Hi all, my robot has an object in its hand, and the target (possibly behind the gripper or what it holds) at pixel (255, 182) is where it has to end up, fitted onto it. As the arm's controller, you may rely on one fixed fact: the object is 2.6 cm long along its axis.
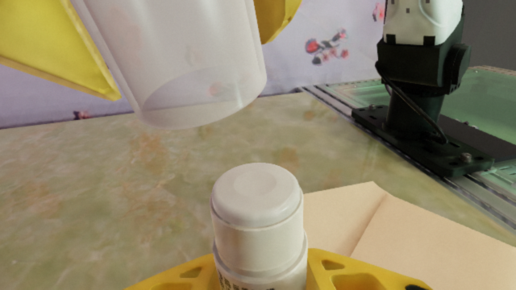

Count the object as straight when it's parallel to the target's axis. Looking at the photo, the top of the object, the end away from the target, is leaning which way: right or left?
left
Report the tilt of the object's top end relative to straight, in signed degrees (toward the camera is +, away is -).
+9.5°
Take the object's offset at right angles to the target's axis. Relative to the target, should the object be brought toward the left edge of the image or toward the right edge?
It should be brought toward the right edge.
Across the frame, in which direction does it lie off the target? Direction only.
left
